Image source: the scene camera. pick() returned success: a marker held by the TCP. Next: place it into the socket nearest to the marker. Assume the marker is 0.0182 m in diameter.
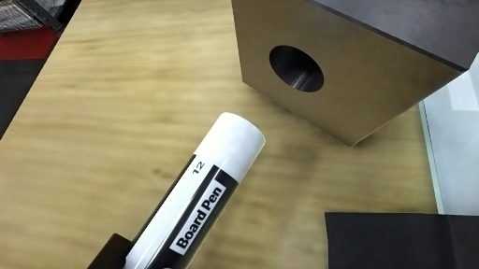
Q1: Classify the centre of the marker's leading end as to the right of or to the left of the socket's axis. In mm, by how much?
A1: Left, 2 mm
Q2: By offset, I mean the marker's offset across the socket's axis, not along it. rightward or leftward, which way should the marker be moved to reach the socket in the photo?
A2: rightward
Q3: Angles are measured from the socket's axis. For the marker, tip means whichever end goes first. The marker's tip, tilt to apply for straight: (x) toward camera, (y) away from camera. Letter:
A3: x
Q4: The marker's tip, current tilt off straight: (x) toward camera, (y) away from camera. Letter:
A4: y
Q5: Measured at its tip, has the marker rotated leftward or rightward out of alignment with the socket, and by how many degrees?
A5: Leftward, 4°
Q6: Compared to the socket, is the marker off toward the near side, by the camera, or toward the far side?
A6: Toward the far side, 2 mm.
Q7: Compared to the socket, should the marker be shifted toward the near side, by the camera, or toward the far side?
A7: Toward the near side, 2 mm.
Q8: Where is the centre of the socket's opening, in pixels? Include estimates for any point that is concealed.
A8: [295, 70]
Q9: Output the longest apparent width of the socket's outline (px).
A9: 63 px
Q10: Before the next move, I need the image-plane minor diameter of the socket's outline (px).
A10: 36 px
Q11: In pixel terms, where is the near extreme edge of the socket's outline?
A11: [307, 54]
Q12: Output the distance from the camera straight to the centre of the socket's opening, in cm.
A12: 8.7 cm
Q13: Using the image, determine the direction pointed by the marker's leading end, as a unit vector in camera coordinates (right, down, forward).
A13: [0.53, -0.80, 0.30]
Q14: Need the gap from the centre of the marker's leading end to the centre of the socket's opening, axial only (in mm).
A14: 28 mm
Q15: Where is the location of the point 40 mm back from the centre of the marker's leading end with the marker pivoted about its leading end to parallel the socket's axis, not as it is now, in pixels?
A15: [167, 226]
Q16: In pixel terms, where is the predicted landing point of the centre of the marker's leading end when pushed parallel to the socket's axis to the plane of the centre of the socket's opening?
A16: [288, 69]
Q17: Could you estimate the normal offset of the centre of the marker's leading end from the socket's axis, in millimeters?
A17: 3 mm
